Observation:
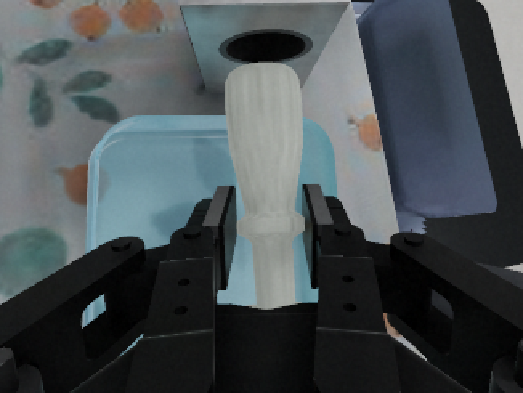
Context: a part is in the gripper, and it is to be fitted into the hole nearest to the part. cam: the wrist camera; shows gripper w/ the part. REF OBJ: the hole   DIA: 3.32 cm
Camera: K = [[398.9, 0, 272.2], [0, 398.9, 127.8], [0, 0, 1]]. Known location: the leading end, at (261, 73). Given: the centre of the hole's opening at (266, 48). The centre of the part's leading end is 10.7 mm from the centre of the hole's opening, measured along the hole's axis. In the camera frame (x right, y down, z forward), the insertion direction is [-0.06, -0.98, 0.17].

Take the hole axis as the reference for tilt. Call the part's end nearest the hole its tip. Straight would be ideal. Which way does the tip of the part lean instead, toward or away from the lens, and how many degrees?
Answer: Away from the lens, 4°

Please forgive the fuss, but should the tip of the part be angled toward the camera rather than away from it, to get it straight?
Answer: Yes

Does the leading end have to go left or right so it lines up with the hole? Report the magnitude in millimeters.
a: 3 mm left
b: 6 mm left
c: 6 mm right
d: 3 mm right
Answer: d

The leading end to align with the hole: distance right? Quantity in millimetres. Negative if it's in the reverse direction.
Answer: +3

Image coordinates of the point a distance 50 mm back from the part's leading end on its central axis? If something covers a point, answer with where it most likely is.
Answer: (269, 195)

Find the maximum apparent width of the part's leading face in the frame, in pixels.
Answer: 68 px

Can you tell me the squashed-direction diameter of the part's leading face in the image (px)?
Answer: 25 px

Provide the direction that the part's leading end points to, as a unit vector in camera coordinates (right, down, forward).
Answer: [-0.07, -0.97, 0.23]

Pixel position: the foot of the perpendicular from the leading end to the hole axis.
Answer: (267, 73)

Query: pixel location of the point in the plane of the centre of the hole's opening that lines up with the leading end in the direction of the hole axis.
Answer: (260, 49)
